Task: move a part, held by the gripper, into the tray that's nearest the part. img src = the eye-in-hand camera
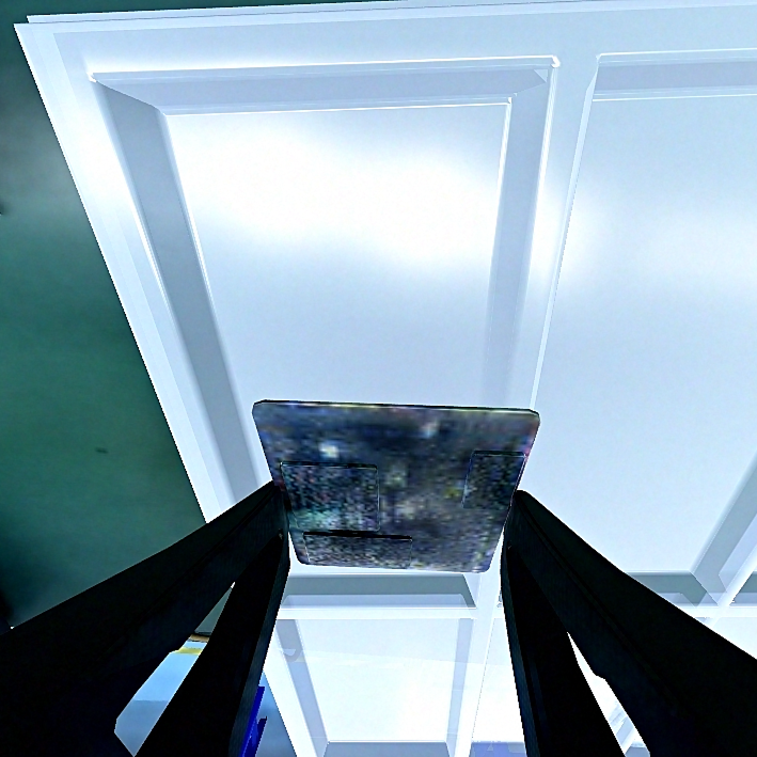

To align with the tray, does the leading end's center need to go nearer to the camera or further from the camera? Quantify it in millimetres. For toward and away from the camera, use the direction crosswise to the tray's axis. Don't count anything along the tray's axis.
0.6 mm nearer
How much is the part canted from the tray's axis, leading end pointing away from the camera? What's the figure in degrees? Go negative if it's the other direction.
-10
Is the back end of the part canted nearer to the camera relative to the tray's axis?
No
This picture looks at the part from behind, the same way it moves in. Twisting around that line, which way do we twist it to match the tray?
Counterclockwise.
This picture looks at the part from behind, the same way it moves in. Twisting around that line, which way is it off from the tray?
Clockwise.
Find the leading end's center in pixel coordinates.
(393, 502)
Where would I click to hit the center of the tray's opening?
(355, 441)
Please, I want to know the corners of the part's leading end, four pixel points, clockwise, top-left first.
(249, 398), (543, 408), (487, 570), (299, 561)
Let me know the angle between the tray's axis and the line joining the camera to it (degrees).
36
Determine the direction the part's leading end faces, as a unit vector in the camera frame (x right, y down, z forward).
[0.04, -0.66, 0.75]
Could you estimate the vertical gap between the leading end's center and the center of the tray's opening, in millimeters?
24.0
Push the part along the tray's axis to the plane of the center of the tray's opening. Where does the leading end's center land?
(394, 445)
